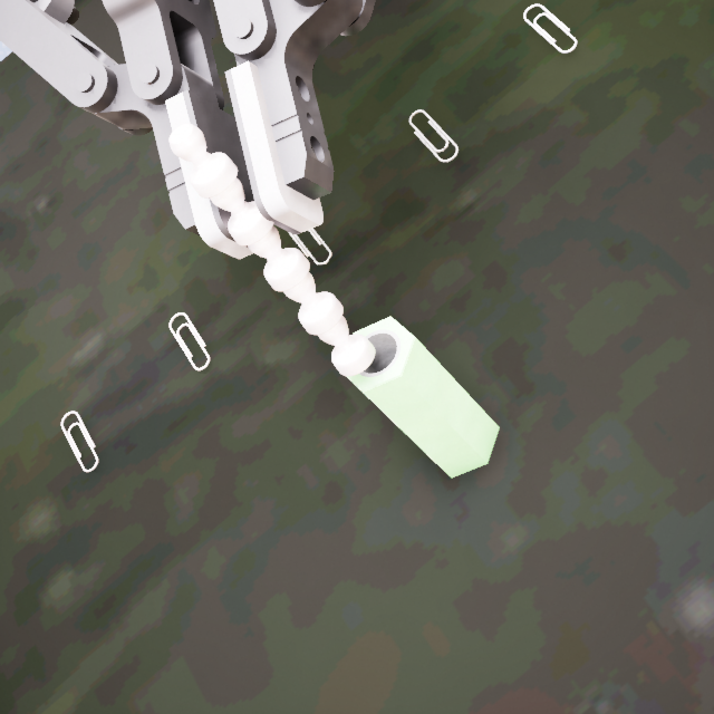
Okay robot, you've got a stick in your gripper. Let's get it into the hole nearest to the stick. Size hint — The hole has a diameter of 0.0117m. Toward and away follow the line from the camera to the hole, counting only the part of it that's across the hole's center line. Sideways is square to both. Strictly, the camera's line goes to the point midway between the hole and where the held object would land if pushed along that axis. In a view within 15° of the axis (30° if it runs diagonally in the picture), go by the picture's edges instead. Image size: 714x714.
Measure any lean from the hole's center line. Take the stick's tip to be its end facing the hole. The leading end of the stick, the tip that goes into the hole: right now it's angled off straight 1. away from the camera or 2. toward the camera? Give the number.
2
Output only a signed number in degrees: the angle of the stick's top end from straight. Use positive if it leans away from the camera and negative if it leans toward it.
11
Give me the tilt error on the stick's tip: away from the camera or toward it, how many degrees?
Toward the camera, 11°
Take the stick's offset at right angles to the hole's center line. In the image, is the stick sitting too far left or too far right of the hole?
Left
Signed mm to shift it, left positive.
-4.8 mm
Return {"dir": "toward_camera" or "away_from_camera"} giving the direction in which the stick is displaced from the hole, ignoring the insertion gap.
{"dir": "toward_camera"}
